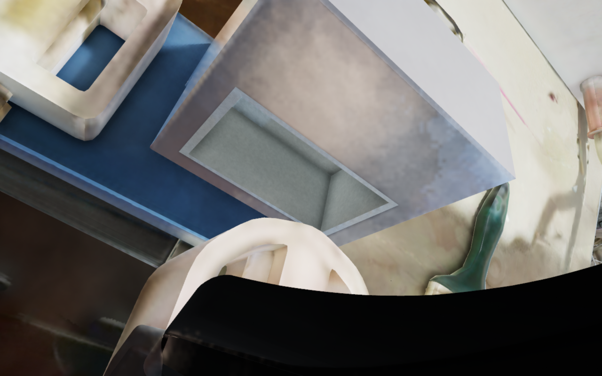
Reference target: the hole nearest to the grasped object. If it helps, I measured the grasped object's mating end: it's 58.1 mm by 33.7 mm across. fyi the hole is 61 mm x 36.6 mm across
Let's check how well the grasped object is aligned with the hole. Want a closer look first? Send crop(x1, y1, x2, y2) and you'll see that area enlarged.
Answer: crop(130, 0, 500, 370)
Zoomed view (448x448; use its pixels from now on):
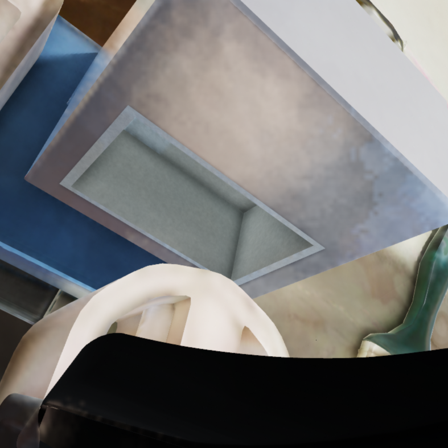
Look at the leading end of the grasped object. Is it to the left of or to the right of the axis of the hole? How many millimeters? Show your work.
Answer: Leading end at [184, 292], hole at [191, 215]
Gap along the axis ≈ 24.1 mm
Pushed straight in, it lands at [203, 218]
Its miss has a component of 12.0 px to the right
Scale that way ≈ 3.52 px/mm
Offset = 12.0 / 3.52 = 3.4 mm
Answer: 3.4 mm right
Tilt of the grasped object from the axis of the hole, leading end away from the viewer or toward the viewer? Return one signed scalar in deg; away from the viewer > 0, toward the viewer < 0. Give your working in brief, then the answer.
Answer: Leading end at [184, 292]
10 mm back along its center line: [174, 329]
If it were straight, that would be at [174, 328]
The difference has a component of 1.4 px away from the viewer
At about 1.66 px/mm, that's 1.4 / 1.66 = 0.8 mm
Its rear end leans asin(0.8 / 10) = 5° that way, so its leading end points toward the viewer
Answer: -5
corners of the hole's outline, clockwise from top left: [135, 117], [313, 245], [230, 282], [70, 186]
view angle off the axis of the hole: 53°
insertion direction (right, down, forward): [0.20, -0.78, 0.59]
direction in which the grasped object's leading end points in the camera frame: [0.22, -0.83, 0.52]
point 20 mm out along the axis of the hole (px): [175, 275]
